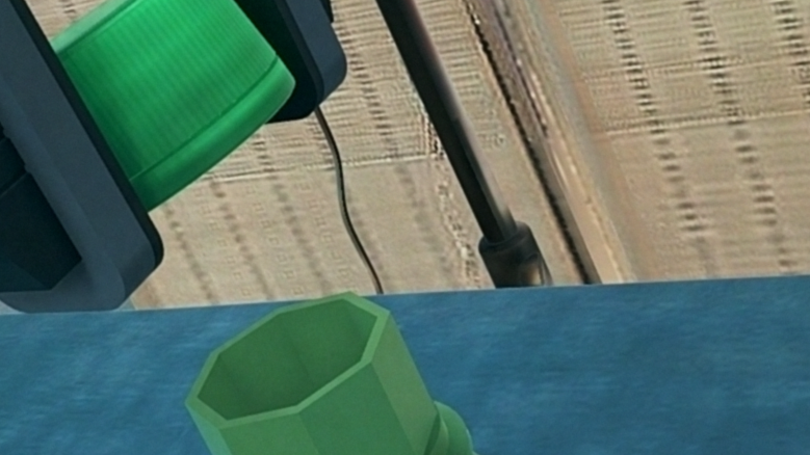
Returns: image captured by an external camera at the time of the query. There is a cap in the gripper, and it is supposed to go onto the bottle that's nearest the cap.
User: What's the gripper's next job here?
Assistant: Tilt the cap's rear end 10 degrees right and 10 degrees toward the camera, pivoting on its lower end. Move the cap 4.1 mm toward the camera. Then push it straight on.
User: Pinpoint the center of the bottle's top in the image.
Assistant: (287, 357)
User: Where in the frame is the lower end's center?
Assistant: (182, 162)
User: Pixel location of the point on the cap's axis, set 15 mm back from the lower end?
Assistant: (99, 51)
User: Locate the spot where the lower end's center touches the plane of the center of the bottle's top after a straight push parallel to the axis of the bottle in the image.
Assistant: (274, 345)
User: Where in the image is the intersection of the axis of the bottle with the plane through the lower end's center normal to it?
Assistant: (193, 171)
